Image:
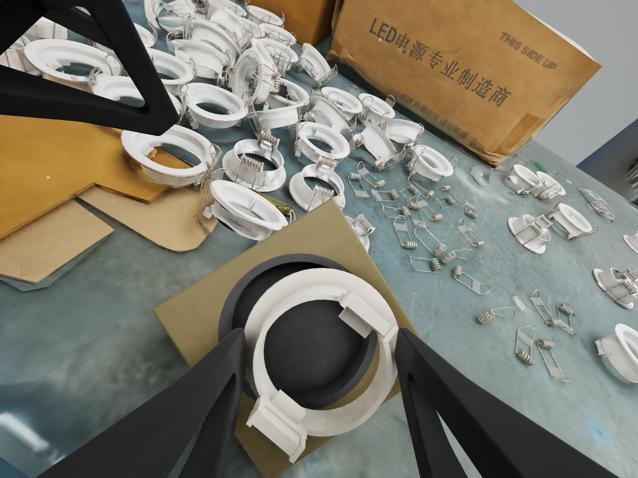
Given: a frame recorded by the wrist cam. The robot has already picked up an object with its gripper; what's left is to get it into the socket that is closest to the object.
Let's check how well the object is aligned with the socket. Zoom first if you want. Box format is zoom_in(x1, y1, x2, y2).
zoom_in(140, 118, 500, 478)
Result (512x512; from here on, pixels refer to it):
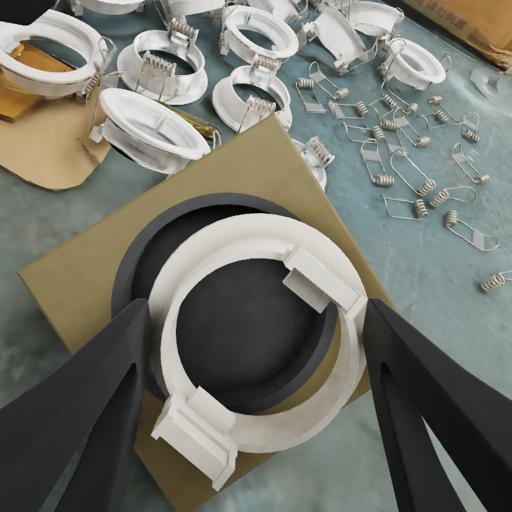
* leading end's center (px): (258, 325)
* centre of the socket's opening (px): (226, 305)
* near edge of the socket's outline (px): (215, 204)
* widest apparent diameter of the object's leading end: 229 px
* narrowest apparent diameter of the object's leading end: 223 px
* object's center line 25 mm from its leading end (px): (260, 362)
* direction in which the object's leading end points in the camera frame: [-0.01, 0.06, 1.00]
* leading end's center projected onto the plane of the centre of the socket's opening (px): (254, 308)
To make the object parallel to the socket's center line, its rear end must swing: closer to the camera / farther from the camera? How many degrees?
farther, 4°
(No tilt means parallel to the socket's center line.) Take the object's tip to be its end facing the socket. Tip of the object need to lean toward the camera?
Yes
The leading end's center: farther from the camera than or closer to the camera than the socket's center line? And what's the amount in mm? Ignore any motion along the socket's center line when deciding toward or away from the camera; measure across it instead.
farther, 2.1 mm
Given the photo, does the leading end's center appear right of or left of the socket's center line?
right
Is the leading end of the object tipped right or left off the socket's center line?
right
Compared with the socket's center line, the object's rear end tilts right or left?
left
